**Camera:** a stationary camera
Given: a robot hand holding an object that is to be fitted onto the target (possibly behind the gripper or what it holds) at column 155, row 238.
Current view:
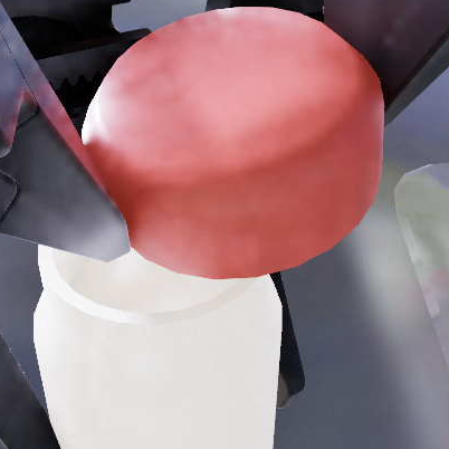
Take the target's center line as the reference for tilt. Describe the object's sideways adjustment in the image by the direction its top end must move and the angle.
Right, 10°

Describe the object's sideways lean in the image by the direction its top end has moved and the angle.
Left, 10°

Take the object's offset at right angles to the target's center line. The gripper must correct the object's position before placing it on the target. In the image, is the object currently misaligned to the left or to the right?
To the right

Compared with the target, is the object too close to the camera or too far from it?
Too far

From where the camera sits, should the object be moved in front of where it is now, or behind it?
in front

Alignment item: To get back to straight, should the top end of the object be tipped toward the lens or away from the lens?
The top end should be tipped 10° away from the lens.

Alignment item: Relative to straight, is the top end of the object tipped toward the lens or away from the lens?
The top end is tipped 10° toward the lens.
